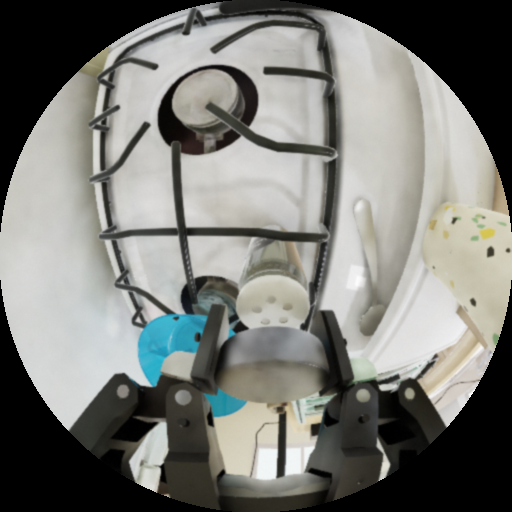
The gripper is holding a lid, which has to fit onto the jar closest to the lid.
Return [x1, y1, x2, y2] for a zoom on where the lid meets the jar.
[180, 240, 360, 420]
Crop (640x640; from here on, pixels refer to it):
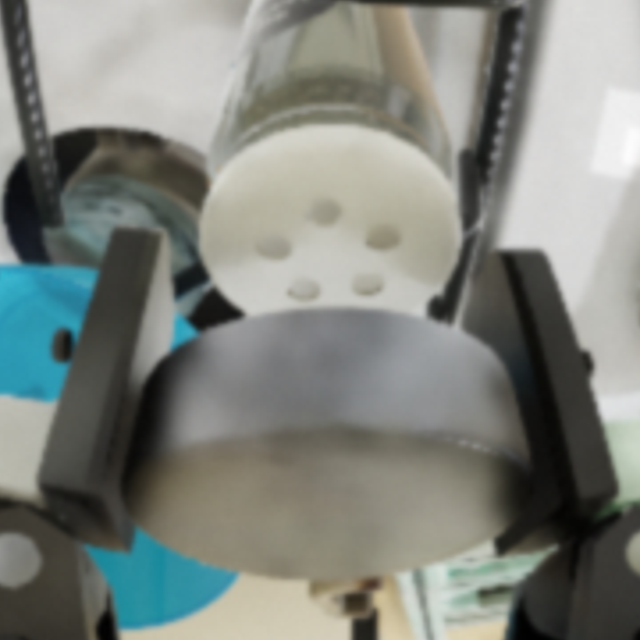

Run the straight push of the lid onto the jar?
No. Move the lid 2 mm towards the camera. Then slide it straight on.
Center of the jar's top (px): [330, 256]
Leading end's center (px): [326, 421]
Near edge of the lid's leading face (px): [327, 302]
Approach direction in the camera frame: [0.07, -0.42, 0.90]
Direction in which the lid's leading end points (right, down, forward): [0.05, -0.42, 0.90]
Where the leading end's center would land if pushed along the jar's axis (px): [328, 267]
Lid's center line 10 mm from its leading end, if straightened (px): [325, 495]
